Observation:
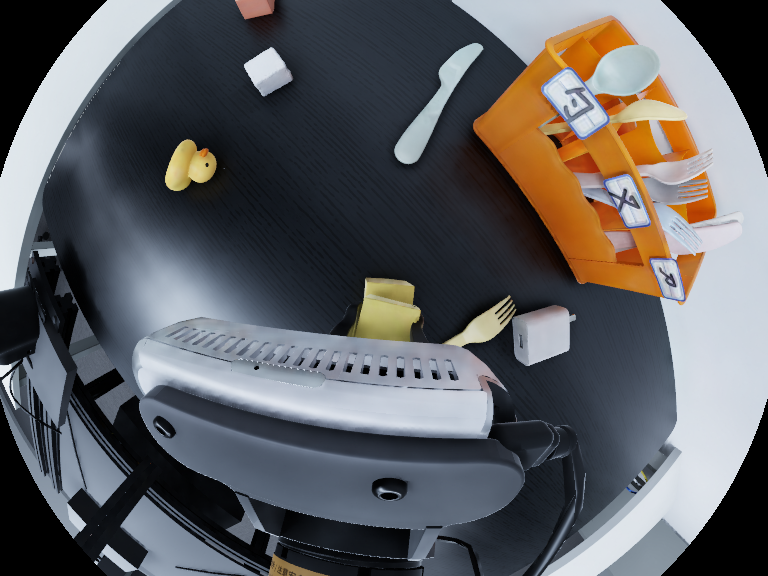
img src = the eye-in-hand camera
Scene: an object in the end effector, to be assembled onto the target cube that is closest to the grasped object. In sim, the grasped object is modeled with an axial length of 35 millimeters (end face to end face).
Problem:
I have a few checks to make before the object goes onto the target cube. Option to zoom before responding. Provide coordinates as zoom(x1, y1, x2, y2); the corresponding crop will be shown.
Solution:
zoom(330, 250, 470, 390)
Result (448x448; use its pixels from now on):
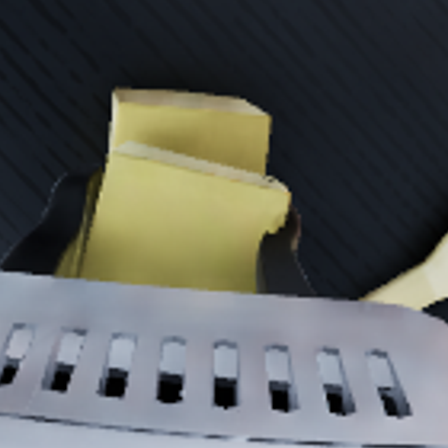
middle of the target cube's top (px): (187, 185)
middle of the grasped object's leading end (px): (184, 233)
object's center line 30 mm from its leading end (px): (182, 259)
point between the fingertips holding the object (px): (182, 211)
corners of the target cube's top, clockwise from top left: (117, 100), (273, 116), (253, 265), (102, 252)
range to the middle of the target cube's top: 19.4 cm
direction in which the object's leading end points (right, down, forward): [0.03, -0.03, 1.00]
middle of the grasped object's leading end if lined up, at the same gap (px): (188, 189)
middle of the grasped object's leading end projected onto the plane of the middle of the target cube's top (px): (183, 227)
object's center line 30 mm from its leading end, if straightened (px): (197, 275)
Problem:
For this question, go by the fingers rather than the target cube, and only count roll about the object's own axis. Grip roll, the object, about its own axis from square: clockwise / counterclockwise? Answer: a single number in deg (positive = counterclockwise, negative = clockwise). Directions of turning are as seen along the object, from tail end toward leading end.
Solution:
-9
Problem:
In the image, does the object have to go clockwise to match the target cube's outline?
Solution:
No.
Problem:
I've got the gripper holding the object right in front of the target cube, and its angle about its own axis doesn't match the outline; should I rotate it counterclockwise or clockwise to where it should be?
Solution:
Rotate it 8° counterclockwise.
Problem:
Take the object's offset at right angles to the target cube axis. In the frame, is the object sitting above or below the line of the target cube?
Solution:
Below
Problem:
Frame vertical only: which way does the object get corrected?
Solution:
Toward the top
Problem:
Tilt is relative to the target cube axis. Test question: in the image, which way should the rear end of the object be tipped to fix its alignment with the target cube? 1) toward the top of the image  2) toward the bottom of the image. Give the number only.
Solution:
2
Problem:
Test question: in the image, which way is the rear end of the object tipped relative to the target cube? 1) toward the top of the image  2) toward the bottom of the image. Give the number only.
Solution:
1
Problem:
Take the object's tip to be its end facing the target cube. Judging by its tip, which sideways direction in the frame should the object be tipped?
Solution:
Left
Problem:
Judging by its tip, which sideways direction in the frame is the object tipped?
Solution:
Right
